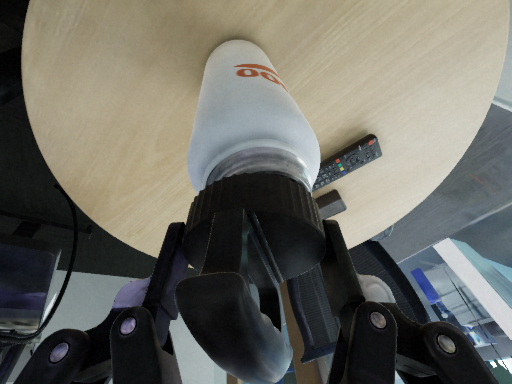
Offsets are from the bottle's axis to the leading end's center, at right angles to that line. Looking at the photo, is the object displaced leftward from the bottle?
Yes

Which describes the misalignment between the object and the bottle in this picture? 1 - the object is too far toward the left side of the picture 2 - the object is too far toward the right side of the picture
1

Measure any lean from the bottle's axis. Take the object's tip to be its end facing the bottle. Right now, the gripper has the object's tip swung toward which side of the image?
Right

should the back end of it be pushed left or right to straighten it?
right

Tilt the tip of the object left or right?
Left
